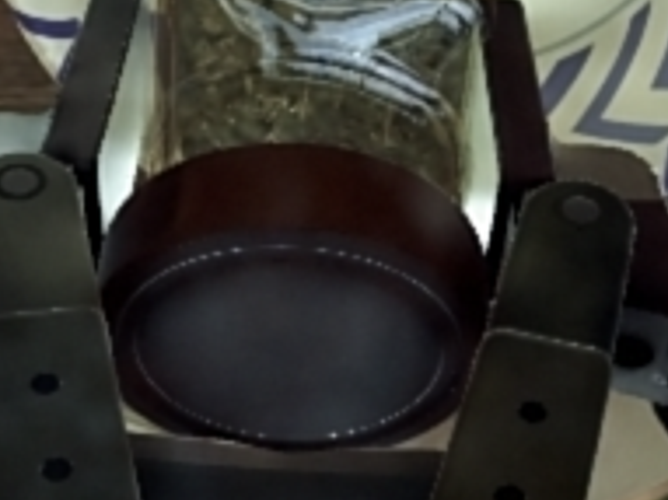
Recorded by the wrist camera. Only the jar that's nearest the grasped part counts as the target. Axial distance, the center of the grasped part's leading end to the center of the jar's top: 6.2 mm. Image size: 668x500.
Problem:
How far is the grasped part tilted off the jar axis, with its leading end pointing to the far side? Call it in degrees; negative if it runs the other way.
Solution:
-2.5

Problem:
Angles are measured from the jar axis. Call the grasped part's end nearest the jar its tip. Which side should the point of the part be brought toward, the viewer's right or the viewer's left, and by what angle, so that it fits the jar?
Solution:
The viewer's right, 4.1°

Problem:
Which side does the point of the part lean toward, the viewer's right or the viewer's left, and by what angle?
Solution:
The viewer's left, 4.1°
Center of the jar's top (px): x=296, y=237
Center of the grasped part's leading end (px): x=293, y=273
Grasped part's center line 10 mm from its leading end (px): x=288, y=343
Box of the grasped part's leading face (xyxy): [103, 138, 485, 381]
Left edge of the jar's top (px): x=138, y=211
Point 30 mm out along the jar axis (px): x=262, y=444
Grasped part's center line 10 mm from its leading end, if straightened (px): x=282, y=340
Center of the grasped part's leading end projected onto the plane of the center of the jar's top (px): x=299, y=235
